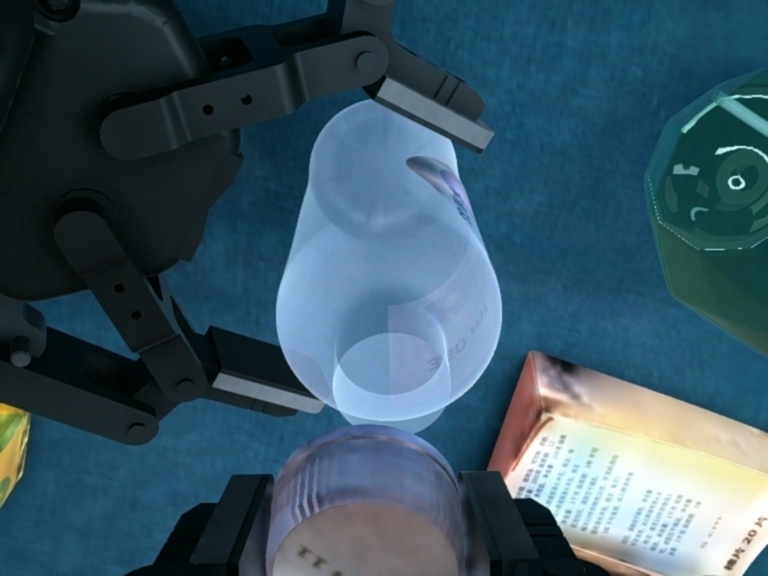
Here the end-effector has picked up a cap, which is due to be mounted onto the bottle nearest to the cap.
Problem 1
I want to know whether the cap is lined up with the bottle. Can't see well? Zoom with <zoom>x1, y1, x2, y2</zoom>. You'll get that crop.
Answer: <zoom>130, 146, 560, 576</zoom>
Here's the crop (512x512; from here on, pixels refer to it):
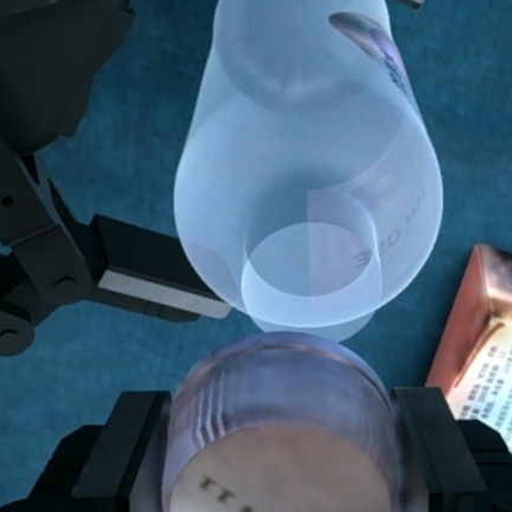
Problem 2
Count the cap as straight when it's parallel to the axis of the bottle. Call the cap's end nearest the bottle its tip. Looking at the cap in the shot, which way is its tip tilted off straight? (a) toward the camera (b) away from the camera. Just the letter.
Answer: a
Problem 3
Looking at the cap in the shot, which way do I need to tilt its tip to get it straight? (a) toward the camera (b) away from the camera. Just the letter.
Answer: b
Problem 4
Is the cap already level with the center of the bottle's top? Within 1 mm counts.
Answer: no
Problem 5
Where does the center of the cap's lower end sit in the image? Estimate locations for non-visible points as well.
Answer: (281, 423)
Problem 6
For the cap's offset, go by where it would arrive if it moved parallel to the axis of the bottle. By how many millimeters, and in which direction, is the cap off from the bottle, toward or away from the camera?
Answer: 4.6 mm away from the camera
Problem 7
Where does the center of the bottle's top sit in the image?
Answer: (311, 286)
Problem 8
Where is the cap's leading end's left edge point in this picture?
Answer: (170, 427)
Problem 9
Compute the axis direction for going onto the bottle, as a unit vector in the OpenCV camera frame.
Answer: [-0.02, -0.37, 0.93]
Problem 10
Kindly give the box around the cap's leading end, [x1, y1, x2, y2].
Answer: [169, 330, 391, 507]
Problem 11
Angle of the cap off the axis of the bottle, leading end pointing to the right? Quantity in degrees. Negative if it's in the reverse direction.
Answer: 0
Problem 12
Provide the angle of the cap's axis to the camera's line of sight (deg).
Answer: 40
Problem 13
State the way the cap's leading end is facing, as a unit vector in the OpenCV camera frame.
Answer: [-0.02, -0.43, 0.90]
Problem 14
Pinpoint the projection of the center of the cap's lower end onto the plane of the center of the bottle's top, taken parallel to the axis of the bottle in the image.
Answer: (280, 310)
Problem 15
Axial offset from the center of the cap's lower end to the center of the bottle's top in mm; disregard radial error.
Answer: 33.6 mm
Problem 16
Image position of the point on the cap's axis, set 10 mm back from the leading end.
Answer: (281, 470)
